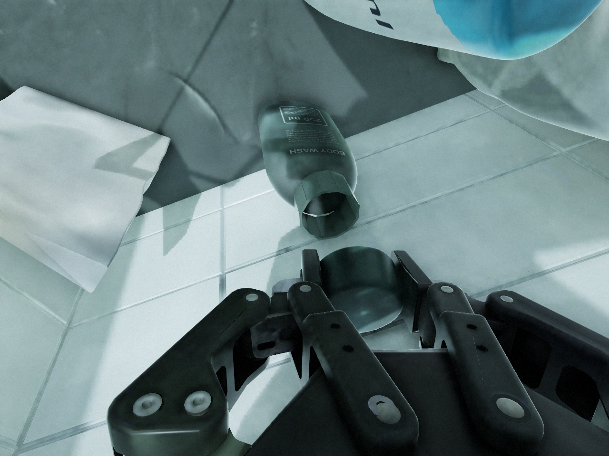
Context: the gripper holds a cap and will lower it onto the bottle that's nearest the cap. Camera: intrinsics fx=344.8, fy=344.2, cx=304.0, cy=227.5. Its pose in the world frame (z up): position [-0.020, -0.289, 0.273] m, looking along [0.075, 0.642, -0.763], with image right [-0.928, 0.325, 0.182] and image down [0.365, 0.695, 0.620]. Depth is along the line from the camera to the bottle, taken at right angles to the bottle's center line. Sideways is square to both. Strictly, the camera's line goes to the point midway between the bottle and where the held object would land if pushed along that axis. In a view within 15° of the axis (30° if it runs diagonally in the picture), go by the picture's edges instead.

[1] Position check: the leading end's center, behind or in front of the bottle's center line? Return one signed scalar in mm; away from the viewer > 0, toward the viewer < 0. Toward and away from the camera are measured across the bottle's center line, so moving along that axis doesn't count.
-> 10.9
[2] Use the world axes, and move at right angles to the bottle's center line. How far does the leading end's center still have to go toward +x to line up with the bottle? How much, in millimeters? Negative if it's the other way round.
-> 1.1
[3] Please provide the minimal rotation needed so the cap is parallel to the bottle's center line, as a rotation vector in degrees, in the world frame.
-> [-2, -9, 0]
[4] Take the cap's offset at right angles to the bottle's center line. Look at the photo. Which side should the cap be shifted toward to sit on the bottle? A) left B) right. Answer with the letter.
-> A
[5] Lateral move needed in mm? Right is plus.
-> -0.9 mm
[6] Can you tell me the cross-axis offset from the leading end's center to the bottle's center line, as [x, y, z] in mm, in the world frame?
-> [1.1, -10.9, 0.0]
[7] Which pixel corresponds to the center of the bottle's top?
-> (329, 215)
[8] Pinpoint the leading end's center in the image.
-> (353, 270)
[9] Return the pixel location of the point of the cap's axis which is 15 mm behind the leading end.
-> (358, 295)
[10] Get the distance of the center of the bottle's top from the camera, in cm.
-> 18.2 cm
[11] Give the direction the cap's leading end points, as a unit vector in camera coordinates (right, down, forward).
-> [-0.03, -0.64, 0.77]
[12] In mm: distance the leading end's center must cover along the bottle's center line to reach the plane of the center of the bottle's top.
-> 31.7 mm
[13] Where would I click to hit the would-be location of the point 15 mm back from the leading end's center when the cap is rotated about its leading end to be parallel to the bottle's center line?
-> (363, 294)
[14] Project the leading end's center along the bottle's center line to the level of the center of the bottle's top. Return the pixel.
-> (337, 229)
